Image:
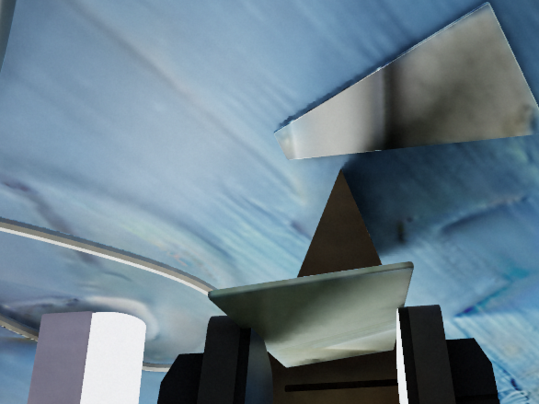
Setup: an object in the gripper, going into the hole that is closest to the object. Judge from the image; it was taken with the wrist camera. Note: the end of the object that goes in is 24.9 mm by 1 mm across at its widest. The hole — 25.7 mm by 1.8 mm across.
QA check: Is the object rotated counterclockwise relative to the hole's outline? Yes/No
Yes

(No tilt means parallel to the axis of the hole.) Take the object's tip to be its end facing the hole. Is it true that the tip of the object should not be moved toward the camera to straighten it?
No

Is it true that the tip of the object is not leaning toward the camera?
Yes

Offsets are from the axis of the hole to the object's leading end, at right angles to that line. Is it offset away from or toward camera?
Away

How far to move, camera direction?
4 mm toward the camera.

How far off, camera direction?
4 mm too far from the camera.
